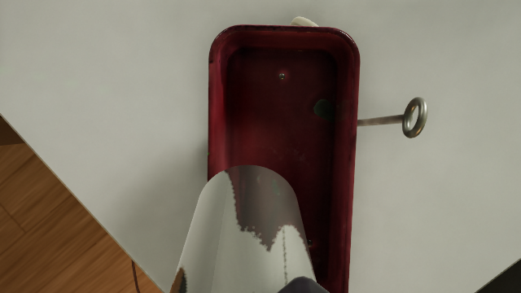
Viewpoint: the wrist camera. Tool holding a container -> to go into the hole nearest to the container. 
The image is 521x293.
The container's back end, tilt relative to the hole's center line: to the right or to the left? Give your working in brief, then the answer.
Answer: Leading end at (248,210)
30 mm back along its center line: (245,276)
If it were straight, that would be at (240,246)
The difference has a component of 5.2 px to the right
At about 4.37 px/mm, that's 5.2 / 4.37 = 1.2 mm
Its back end leans asin(1.2 / 30) = 2° that way, so its leading end points to the left
Final answer: Right
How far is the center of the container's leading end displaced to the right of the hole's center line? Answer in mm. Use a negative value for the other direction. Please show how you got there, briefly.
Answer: Leading end at (248,210), hole at (280,180)
Gap along the axis ≈ 9.3 mm
Pushed straight in, it lands at (249,202)
Its miss has a component of 30.6 px to the left
Scale that way ≈ 2.98 px/mm
Offset = 30.6 / 2.98 = 10.3 mm
Final answer: -10.3
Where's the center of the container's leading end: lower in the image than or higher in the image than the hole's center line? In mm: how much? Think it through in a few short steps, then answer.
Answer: Leading end at (248,210), hole at (280,180)
Gap along the axis ≈ 9.3 mm
Pushed straight in, it lands at (249,202)
Its miss has a component of 22.7 px toward the bottom of the picture
Scale that way ≈ 2.93 px/mm
Offset = 22.7 / 2.93 = 7.7 mm
Final answer: 7.7 mm lower
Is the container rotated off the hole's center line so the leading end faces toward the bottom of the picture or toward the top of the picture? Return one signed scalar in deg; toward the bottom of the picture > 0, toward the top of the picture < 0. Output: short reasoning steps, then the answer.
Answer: Leading end at (248,210)
30 mm back along its center line: (245,276)
If it were straight, that would be at (240,246)
The difference has a component of 31.6 px toward the bottom of the picture
At about 4.22 px/mm, that's 31.6 / 4.22 = 7.5 mm
Its back end leans asin(7.5 / 30) = 14° that way, so its leading end points toward the top of the picture
Final answer: -14
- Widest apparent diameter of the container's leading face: 100 px
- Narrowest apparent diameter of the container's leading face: 88 px
